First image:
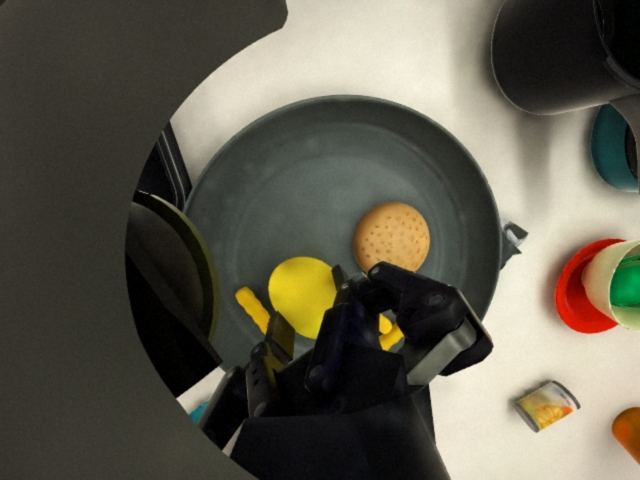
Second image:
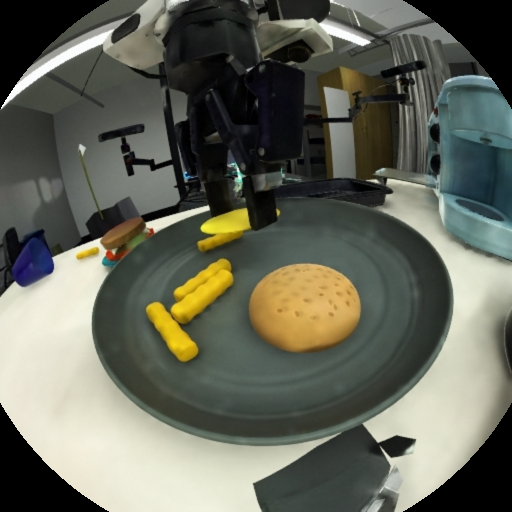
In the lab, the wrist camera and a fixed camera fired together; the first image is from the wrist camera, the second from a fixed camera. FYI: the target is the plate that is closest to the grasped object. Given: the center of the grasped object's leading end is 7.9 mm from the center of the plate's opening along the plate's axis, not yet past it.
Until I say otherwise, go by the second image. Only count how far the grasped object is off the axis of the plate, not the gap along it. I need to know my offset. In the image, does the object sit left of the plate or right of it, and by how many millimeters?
Left of it, 14 mm

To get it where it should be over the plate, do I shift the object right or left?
right

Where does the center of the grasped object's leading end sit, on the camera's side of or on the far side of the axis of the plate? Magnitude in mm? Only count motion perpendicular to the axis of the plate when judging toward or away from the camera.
far side, 27 mm

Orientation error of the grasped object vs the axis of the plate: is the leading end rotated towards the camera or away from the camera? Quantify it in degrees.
towards, 1°
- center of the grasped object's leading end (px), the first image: (311, 298)
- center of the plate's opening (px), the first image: (346, 275)
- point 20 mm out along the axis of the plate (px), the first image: (351, 285)
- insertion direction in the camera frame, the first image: [-0.09, -0.22, 0.97]
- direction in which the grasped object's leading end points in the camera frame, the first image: [-0.06, -0.21, 0.97]
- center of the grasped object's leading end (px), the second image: (242, 219)
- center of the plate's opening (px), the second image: (263, 238)
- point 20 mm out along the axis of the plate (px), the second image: (260, 211)
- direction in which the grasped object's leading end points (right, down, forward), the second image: [0.12, 0.88, 0.45]
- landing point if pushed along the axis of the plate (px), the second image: (243, 228)
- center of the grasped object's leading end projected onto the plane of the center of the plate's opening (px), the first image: (311, 293)

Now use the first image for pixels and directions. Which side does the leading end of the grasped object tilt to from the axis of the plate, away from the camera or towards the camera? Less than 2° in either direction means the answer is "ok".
ok
